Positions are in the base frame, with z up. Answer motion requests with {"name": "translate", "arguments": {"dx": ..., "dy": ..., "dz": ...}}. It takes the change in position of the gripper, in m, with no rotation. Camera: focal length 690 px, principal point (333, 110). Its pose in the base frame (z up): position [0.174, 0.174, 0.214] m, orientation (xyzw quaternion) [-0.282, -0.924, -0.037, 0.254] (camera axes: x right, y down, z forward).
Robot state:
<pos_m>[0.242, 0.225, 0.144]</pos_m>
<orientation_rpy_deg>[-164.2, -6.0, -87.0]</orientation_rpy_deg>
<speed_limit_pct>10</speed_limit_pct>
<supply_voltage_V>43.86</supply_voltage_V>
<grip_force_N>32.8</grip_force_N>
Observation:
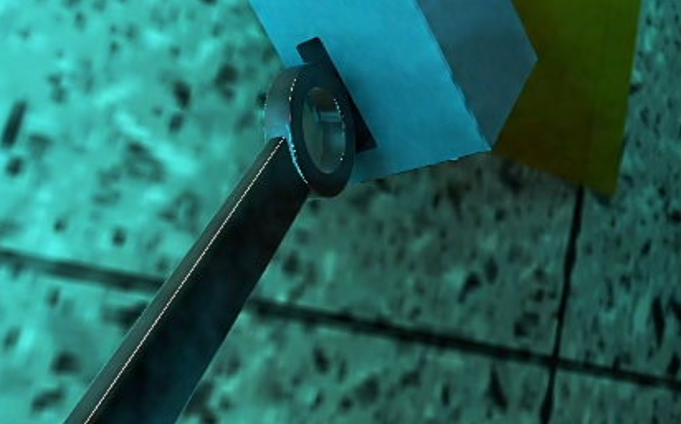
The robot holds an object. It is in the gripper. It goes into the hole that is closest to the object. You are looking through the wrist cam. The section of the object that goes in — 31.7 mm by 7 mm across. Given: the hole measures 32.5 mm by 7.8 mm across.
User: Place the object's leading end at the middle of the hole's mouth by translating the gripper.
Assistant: {"name": "translate", "arguments": {"dx": -0.001, "dy": 0.000, "dz": -0.001}}
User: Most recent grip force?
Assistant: 32.8 N
